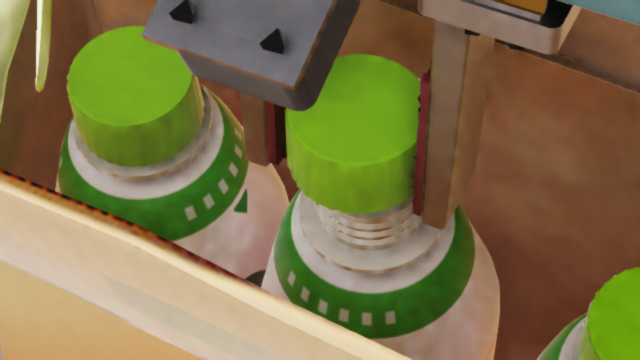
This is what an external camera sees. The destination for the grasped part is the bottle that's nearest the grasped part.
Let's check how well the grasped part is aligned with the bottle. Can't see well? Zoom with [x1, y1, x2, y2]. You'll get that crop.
[230, 80, 490, 340]
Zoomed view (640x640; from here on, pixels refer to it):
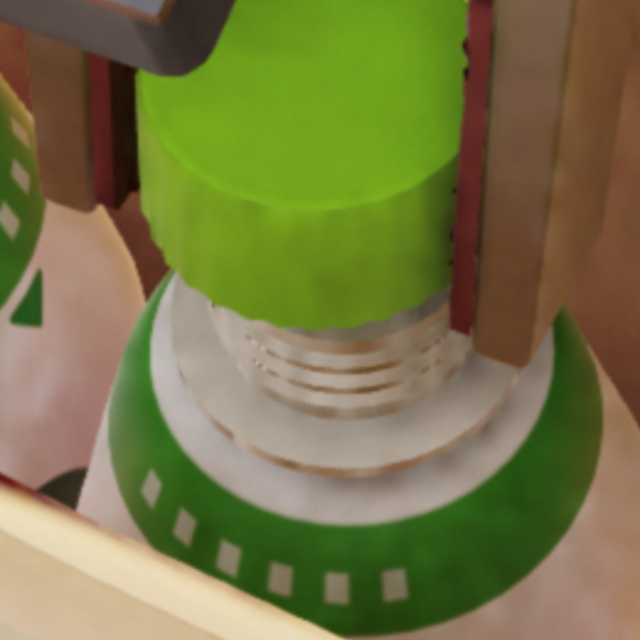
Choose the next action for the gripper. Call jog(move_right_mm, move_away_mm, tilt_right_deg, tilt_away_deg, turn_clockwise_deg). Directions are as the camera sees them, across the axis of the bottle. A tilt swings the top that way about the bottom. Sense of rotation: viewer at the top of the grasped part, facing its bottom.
jog(2.2, 5.3, -1, -3, 0)
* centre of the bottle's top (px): (345, 227)
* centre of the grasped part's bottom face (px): (319, 183)
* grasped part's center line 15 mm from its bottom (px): (316, 76)
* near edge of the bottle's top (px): (352, 342)
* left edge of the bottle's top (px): (210, 234)
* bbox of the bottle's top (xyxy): [211, 117, 479, 341]
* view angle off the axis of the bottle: 33 degrees
